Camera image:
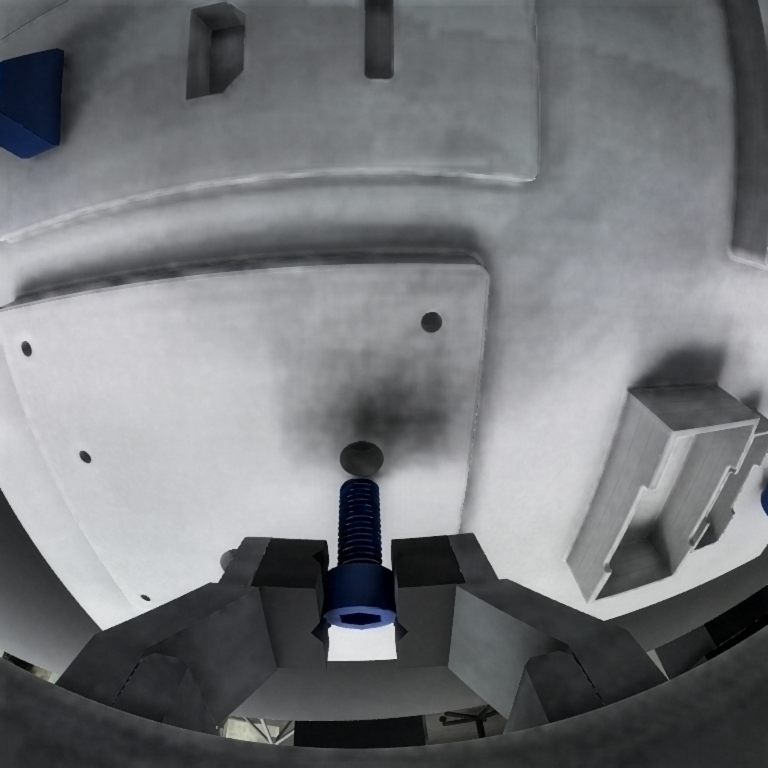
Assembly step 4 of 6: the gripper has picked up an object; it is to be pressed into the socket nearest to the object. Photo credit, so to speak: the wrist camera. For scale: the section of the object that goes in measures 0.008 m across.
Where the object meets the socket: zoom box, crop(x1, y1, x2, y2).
crop(220, 400, 480, 660)
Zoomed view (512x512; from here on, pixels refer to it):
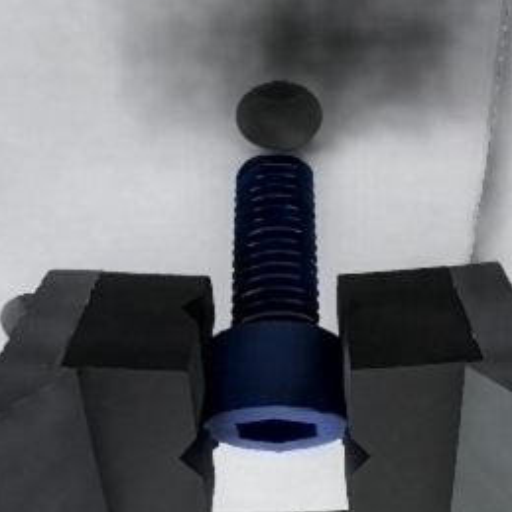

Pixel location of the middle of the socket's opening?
(279, 117)

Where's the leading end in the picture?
(274, 174)

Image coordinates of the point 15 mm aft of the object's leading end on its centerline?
(275, 299)

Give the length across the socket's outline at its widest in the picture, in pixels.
84

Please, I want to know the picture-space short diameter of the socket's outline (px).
67

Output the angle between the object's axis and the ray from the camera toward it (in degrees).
53

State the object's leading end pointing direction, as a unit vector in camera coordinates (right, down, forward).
[-0.04, -0.61, 0.79]

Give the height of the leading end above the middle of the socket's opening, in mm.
4

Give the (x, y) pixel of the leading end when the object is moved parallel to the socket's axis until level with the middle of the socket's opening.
(274, 152)

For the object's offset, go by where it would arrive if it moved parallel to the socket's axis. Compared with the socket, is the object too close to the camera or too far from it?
Too far

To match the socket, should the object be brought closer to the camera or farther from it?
Closer

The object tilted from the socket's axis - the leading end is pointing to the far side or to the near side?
Near side

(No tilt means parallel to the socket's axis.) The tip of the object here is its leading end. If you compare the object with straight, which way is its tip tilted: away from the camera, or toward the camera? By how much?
Toward the camera, 11 degrees

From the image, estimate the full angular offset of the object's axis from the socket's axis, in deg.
11
